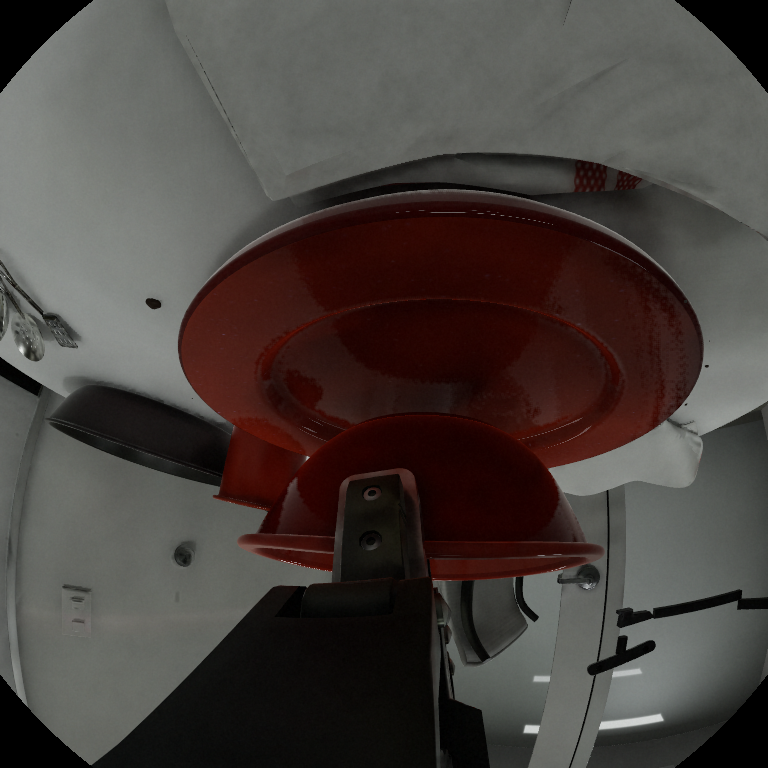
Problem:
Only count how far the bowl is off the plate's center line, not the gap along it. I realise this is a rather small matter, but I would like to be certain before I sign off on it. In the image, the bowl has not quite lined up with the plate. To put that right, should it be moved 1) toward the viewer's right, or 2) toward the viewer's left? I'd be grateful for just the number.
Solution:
1
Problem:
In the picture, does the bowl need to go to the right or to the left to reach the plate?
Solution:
It needs to go to the right.
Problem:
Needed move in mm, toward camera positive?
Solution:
12.0 mm
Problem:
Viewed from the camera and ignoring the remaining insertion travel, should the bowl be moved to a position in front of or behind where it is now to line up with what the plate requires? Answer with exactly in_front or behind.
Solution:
in_front
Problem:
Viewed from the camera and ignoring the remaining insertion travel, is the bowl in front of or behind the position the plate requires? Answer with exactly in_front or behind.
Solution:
behind
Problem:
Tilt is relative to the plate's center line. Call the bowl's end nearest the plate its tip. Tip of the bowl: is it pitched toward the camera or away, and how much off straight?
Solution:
Away, 11°
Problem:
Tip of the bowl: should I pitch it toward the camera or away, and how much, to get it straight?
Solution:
Toward, 11°
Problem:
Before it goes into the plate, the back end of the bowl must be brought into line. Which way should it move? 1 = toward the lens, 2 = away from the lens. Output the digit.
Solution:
2
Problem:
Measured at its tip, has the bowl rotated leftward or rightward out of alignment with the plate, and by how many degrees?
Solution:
Leftward, 2°
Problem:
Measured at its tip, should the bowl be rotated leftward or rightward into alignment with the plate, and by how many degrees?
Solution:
Rightward, 2°
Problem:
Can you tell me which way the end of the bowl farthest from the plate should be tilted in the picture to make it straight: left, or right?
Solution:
Left
